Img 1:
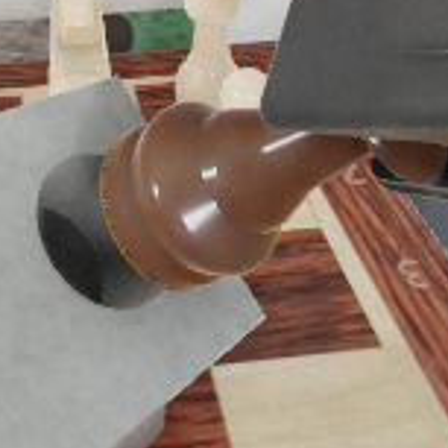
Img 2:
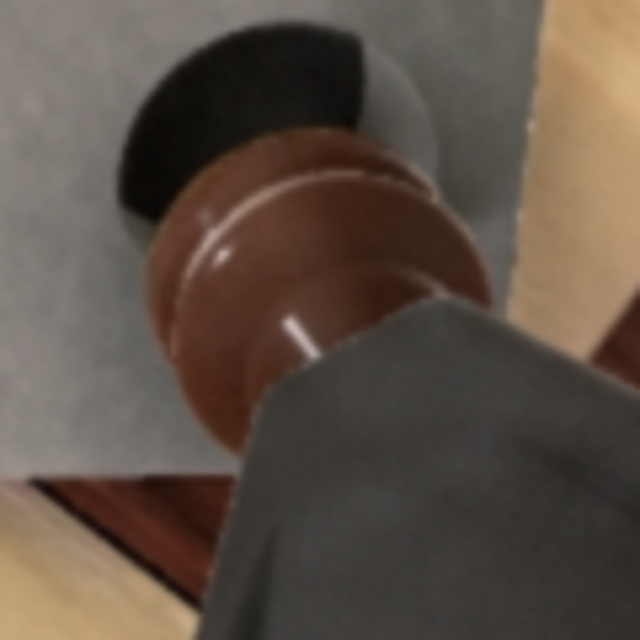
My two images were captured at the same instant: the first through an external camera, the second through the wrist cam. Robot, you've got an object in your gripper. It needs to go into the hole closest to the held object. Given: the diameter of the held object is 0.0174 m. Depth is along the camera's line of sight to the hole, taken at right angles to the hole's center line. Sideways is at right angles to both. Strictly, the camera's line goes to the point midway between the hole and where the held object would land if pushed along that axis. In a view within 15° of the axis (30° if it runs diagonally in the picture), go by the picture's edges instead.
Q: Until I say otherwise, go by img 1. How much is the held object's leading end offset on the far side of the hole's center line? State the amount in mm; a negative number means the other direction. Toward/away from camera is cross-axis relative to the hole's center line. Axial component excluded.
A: -1.4
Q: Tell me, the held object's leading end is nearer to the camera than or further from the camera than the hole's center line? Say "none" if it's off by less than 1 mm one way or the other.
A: Nearer
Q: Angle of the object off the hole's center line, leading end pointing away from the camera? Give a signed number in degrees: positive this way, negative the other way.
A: -3
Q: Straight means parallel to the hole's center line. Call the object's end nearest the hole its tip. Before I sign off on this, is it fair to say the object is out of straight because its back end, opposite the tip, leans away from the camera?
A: Yes
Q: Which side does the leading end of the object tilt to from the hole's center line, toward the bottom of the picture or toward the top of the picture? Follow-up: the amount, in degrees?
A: Up, 6 degrees
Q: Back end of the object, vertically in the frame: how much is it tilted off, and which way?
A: 6°, down
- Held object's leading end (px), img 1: (165, 207)
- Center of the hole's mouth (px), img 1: (109, 227)
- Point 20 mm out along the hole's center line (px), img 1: (225, 150)
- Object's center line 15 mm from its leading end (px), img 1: (281, 153)
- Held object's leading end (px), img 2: (298, 271)
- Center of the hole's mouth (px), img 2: (278, 178)
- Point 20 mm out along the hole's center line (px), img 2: (369, 311)
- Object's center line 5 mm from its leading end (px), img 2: (324, 314)
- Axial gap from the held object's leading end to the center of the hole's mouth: 10.5 mm
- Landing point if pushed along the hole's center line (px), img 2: (254, 204)
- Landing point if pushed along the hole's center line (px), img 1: (108, 244)
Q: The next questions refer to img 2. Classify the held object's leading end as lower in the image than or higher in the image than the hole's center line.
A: Lower
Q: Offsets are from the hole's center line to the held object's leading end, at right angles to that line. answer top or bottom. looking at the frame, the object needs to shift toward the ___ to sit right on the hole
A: top
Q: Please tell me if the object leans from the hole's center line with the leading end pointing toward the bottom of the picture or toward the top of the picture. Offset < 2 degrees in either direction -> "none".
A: Up
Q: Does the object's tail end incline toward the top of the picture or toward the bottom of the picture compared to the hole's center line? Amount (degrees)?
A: Down, 6 degrees
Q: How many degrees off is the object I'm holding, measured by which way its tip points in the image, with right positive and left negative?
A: -3°
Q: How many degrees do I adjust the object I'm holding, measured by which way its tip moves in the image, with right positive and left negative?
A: 3°
